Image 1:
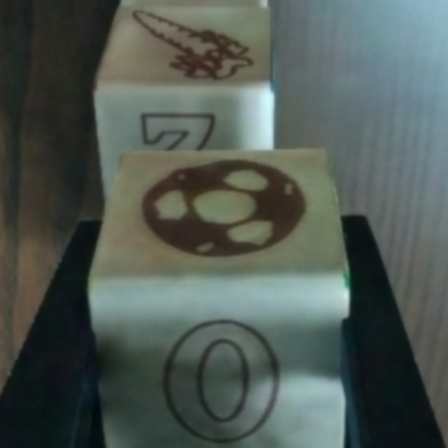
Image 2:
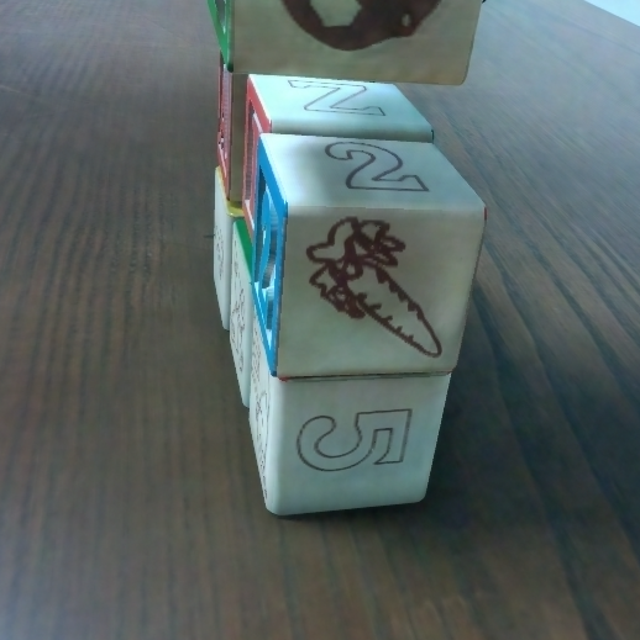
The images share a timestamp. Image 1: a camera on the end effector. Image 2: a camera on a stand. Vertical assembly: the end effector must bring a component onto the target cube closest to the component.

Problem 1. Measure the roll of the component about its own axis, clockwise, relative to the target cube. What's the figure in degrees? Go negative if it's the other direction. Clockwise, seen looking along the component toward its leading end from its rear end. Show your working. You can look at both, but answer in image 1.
Across its leading end, its midline runs from (128, 230) to (326, 226)
Matched to the target cube, that would run from (128, 228) to (326, 228)
So it's rolled about 1° anticlockwise
=> -1
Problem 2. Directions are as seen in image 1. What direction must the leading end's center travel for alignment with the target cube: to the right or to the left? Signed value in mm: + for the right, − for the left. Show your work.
Leading end at (227, 228), target cube at (186, 158)
Gap along the axis ≈ 17.1 mm
Pushed straight on, it lands at (231, 159)
Its miss has a component of 45.2 px to the right
Scale that way ≈ 5.83 px/mm
Offset = 45.2 / 5.83 = 7.8 mm
=> -7.8
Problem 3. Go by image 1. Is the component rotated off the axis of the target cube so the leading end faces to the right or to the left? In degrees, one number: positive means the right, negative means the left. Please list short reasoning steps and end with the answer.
Leading end at (227, 228)
20 mm back along its center line: (224, 323)
If it were straight, that would be at (221, 332)
The difference has a component of 1.2 px to the right
At about 7.54 px/mm, that's 1.2 / 7.54 = 0.2 mm
Its rear end leans asin(0.2 / 20) = 1° that way, so its leading end points to the left
=> -1
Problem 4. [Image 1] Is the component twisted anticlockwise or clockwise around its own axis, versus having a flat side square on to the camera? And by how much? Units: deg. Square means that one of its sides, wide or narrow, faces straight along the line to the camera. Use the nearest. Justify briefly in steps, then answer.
Across its leading end, its midline runs from (128, 230) to (326, 226)
Square to the camera, that would run from (128, 225) to (326, 231)
So it's rolled about 3° anticlockwise
=> 3° anticlockwise
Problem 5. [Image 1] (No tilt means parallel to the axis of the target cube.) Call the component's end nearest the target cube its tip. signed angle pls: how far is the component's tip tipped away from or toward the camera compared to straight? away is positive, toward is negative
+5°
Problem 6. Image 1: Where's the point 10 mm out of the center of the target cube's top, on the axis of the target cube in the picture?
(181, 197)
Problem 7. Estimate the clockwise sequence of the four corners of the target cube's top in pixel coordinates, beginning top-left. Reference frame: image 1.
(90, 86), (275, 88), (272, 224), (104, 222)
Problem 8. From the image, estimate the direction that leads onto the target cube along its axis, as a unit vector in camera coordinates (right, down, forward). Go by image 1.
[0.01, -0.48, 0.88]
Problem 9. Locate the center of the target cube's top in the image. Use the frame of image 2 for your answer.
(367, 165)
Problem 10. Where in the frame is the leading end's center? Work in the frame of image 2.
(328, 45)
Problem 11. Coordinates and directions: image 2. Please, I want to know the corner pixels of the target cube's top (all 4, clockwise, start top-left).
(257, 128), (433, 139), (491, 207), (282, 200)
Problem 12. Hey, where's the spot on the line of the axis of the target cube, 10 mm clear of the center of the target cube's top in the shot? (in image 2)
(376, 100)
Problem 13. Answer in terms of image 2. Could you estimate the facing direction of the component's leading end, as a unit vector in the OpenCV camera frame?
[-0.16, 0.78, 0.61]
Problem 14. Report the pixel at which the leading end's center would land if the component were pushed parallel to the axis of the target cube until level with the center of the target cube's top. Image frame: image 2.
(317, 163)
